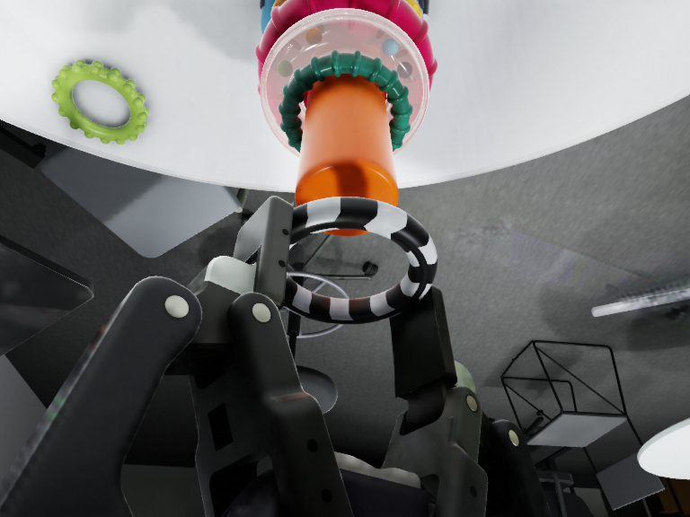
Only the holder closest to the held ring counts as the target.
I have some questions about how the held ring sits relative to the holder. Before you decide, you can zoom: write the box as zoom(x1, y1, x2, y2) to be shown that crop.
zoom(190, 80, 430, 320)
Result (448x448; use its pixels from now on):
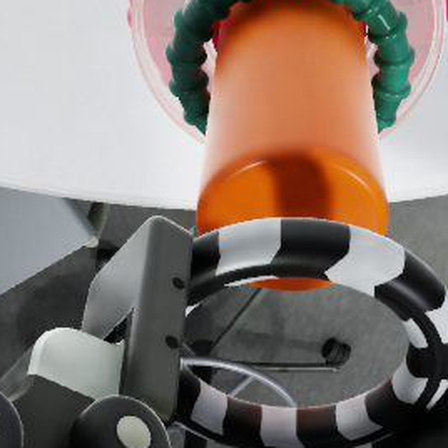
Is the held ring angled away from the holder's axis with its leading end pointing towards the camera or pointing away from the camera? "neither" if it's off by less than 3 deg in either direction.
neither
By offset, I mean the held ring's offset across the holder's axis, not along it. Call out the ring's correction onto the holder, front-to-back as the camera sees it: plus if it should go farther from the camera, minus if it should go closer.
+2.2 mm
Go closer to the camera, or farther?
Farther.
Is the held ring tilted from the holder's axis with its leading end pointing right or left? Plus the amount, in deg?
Right, 1 deg
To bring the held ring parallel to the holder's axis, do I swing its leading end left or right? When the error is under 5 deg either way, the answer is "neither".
neither
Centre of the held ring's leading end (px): (292, 328)
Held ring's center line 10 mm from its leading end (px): (291, 370)
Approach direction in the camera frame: [0.00, -0.76, 0.65]
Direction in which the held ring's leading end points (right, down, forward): [0.01, -0.76, 0.65]
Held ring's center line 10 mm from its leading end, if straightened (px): (292, 370)
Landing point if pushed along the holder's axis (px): (291, 224)
